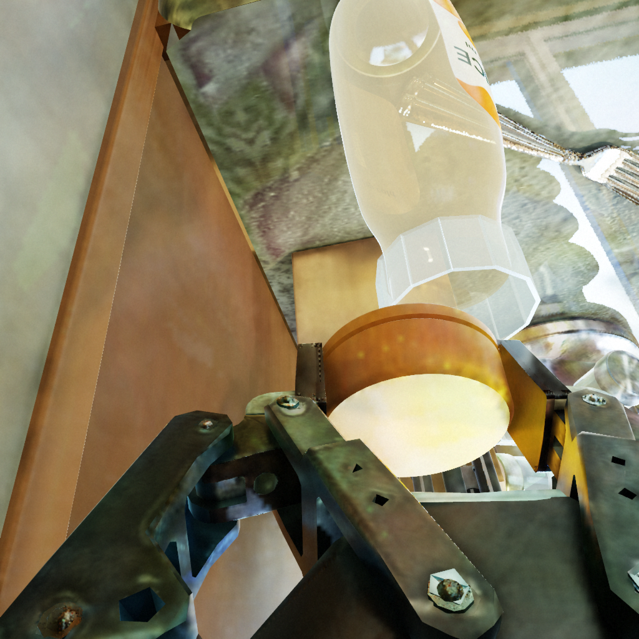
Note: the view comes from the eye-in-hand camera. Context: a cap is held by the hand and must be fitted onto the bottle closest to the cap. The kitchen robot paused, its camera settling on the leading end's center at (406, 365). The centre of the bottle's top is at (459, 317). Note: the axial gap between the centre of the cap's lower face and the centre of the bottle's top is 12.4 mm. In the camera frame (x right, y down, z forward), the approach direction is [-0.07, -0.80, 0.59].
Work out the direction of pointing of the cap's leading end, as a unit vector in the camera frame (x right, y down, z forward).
[-0.02, -0.70, 0.72]
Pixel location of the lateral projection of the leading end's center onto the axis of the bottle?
(468, 351)
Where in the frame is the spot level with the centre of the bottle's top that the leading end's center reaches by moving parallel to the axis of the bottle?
(399, 331)
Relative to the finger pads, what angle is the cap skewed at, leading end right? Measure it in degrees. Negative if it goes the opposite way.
+1
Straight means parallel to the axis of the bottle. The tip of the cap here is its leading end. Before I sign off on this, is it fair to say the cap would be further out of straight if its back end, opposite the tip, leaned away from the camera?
No
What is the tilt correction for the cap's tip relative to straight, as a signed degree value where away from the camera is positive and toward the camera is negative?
-10°
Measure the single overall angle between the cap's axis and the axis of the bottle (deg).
10°
